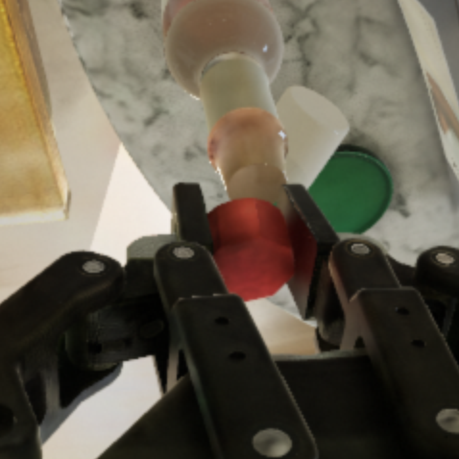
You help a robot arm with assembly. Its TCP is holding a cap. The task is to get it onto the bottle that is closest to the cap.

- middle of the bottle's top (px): (257, 187)
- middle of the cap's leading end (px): (241, 232)
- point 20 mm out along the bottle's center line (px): (267, 234)
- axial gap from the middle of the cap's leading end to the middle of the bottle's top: 20.5 mm
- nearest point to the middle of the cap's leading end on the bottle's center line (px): (267, 236)
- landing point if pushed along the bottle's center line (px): (233, 183)
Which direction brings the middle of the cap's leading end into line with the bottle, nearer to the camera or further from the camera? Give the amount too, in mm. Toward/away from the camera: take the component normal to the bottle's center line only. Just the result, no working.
further, 3.4 mm
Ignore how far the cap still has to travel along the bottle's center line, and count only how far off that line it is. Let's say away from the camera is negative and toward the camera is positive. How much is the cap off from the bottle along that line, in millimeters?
+3.4 mm
